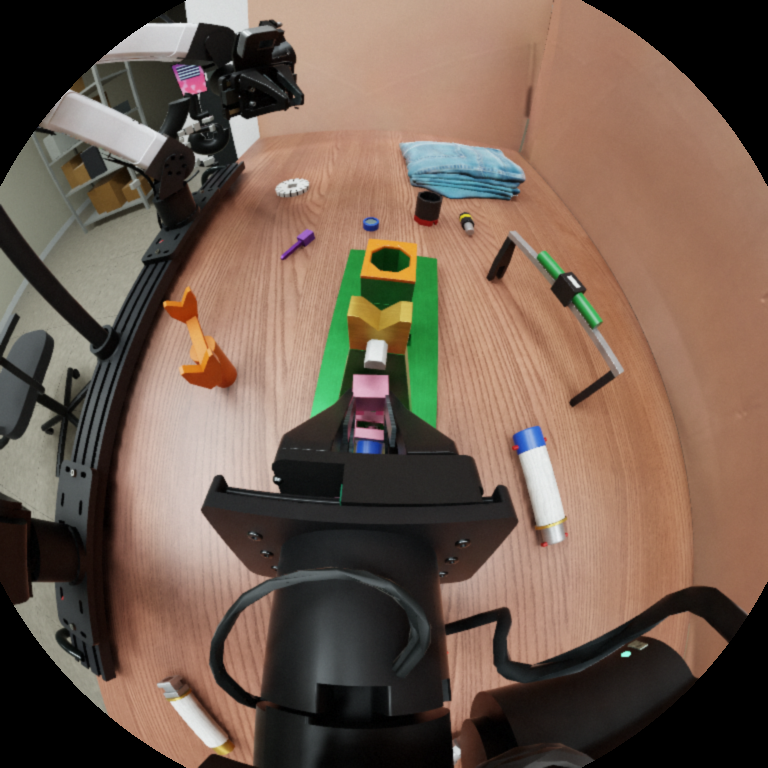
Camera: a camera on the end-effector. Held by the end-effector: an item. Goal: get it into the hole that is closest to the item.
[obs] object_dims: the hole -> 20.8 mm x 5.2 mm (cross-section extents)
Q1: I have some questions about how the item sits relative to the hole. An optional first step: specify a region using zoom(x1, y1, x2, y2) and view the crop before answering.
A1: zoom(310, 360, 410, 460)
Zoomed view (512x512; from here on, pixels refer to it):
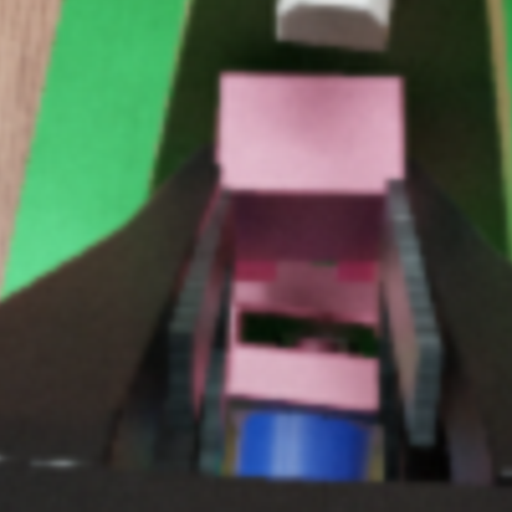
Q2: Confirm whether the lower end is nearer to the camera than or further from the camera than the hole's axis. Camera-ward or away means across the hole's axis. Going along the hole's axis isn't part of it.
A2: further
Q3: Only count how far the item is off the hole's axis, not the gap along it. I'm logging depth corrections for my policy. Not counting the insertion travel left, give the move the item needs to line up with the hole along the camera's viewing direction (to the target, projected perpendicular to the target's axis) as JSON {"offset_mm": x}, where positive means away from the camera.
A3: {"offset_mm": -6.8}
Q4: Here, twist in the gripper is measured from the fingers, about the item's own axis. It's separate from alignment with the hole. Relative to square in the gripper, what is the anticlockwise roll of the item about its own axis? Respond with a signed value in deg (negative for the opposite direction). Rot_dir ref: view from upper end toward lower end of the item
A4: 1
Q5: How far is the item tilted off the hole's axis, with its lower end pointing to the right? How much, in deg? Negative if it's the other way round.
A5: 0
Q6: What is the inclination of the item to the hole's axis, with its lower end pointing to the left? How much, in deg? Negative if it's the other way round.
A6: 0
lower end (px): (305, 273)
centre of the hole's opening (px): (314, 333)
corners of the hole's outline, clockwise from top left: (241, 305), (392, 322), (388, 360), (236, 343)
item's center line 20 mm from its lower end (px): (307, 218)
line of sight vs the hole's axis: 18°
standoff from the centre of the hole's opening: 5.2 mm
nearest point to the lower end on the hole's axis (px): (315, 321)
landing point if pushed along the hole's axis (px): (305, 285)
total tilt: 0°
